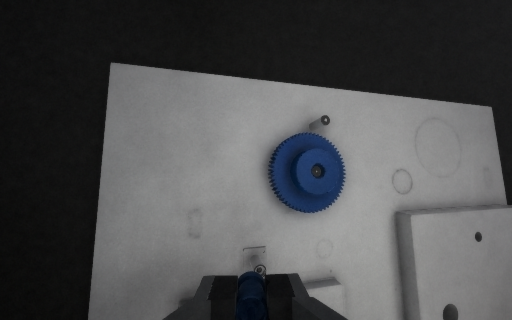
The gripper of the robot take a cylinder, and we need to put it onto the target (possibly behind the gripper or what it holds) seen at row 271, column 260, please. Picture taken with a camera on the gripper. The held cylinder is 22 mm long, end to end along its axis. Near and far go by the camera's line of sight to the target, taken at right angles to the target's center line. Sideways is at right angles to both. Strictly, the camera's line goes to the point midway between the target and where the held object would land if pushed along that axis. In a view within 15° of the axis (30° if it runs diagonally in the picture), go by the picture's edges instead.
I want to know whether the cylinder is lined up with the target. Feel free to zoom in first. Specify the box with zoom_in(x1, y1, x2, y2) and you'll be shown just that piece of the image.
zoom_in(140, 180, 280, 320)
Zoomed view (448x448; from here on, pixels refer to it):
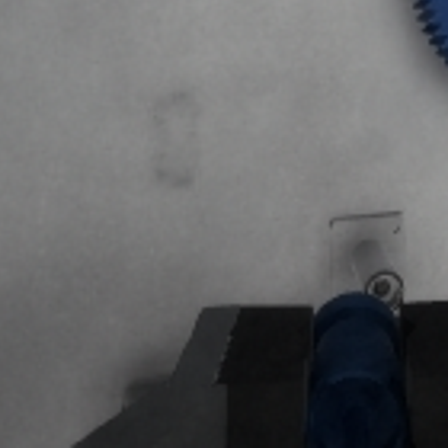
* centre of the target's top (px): (384, 293)
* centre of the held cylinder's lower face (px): (354, 340)
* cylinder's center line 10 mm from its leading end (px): (354, 391)
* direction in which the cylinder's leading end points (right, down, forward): [-0.04, 0.06, 1.00]
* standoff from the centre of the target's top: 27.2 mm
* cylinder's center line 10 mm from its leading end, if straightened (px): (368, 386)
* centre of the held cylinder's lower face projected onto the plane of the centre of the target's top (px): (329, 256)
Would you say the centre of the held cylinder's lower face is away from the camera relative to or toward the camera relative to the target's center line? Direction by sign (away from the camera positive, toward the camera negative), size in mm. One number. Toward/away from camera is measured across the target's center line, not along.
-11.6
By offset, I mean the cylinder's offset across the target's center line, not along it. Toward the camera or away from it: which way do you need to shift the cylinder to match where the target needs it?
Away
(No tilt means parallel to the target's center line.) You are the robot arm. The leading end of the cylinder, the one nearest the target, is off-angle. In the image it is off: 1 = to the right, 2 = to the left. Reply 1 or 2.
1
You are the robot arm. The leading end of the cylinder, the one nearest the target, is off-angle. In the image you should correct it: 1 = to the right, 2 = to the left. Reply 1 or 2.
2
